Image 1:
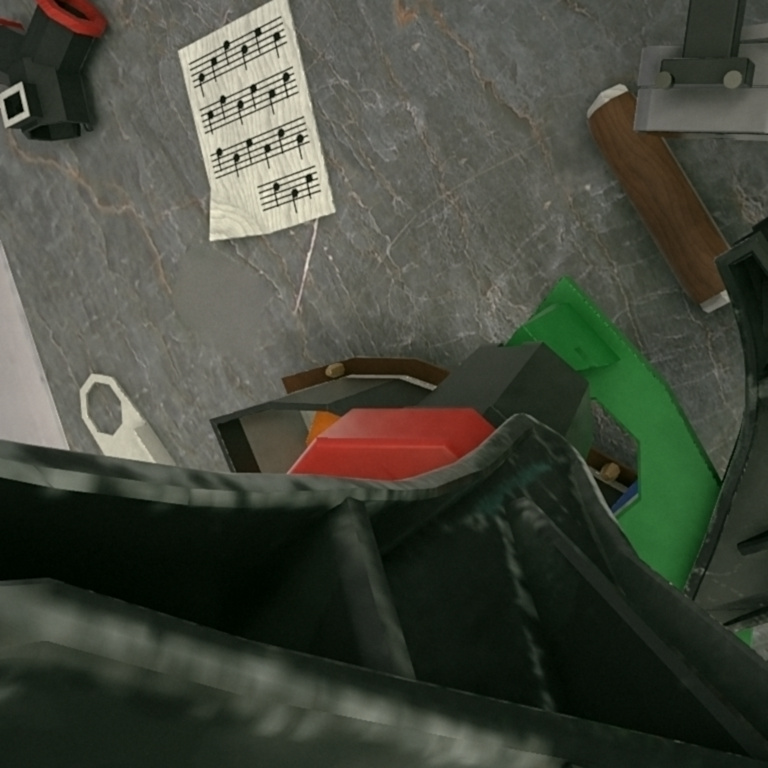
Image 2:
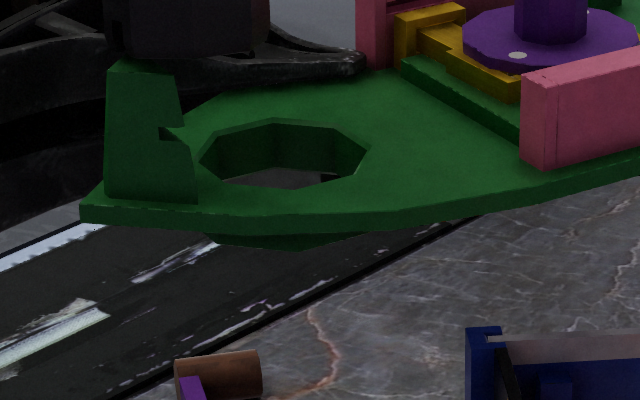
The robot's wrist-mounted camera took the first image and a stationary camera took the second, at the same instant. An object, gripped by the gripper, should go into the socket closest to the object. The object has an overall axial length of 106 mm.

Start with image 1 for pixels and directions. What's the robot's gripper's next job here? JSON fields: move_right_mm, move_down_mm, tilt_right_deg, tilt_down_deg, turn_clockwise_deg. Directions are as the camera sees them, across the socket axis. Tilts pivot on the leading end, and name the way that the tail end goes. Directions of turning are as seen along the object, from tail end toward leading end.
{"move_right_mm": 3.0, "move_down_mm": 28.0, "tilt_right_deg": -11, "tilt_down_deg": -4, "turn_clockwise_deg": 0}
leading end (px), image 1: (520, 408)
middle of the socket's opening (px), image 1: (569, 465)
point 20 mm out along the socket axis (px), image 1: (548, 482)
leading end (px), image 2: (188, 45)
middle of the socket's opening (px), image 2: (284, 152)
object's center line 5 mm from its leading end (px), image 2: (187, 27)
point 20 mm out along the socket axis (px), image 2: (281, 87)
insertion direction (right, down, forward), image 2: [0.02, 0.90, 0.43]
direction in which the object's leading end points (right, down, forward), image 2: [0.04, 0.97, 0.25]
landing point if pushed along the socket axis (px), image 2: (196, 176)
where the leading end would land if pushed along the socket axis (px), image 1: (565, 382)
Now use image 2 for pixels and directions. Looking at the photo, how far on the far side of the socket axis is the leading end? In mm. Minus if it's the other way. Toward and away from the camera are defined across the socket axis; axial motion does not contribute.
-13.3
